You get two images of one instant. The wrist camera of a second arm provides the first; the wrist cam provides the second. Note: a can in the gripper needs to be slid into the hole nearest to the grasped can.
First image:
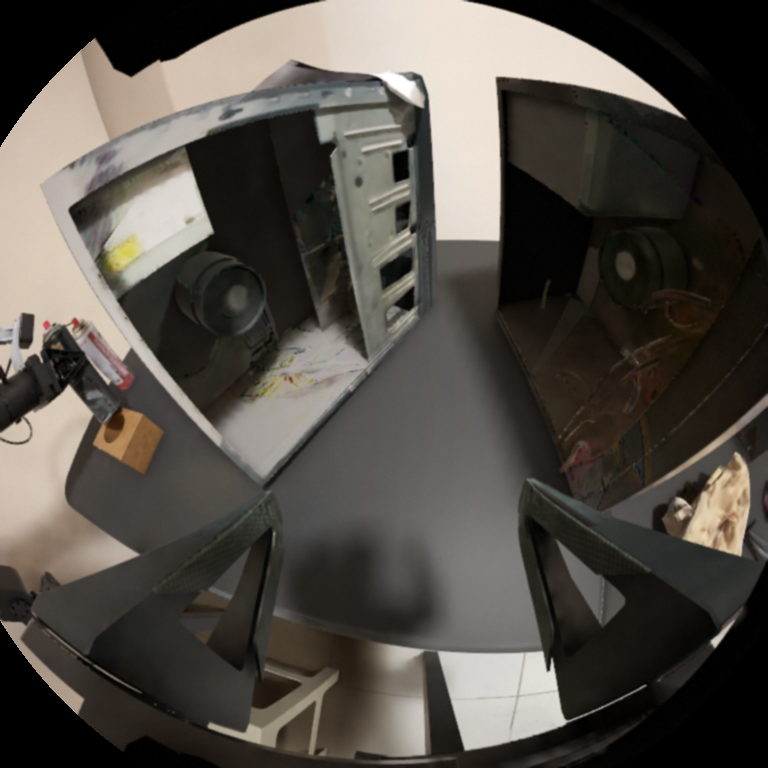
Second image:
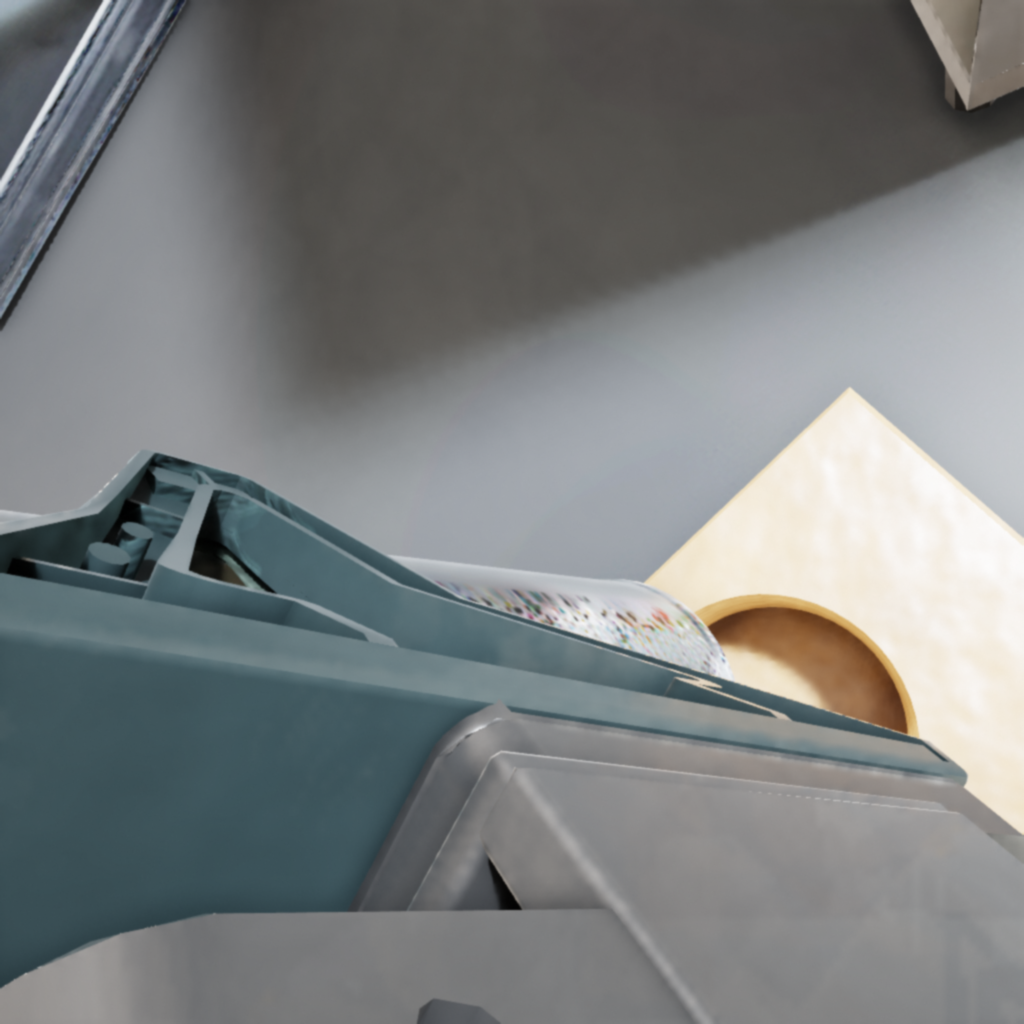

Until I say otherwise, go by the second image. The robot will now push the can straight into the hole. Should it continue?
No. Tilt the can's rear end 18° right, pivoting on its leading end. Move the can 28 mm right and 4 mm down in the image. Then push it straight in.
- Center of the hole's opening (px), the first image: (114, 428)
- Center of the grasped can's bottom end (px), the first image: (111, 411)
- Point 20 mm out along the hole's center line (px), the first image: (105, 421)
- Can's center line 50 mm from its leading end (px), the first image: (92, 389)
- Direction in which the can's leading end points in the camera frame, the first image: [0.31, 0.73, 0.61]
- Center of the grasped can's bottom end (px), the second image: (616, 715)
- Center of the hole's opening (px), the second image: (767, 735)
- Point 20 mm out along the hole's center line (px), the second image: (759, 740)
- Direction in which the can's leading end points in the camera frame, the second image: [0.60, 0.11, 0.79]
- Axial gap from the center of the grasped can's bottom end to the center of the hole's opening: 10 mm
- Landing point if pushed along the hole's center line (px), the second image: (627, 713)
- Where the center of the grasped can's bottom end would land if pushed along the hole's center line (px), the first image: (114, 415)

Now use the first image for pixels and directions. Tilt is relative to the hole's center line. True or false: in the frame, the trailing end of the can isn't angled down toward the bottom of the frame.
True

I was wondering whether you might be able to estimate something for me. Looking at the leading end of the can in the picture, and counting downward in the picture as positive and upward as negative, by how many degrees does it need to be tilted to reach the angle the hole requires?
-9°

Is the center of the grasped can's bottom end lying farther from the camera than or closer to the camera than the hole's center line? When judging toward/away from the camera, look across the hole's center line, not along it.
Farther

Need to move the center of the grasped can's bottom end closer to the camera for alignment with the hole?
Yes
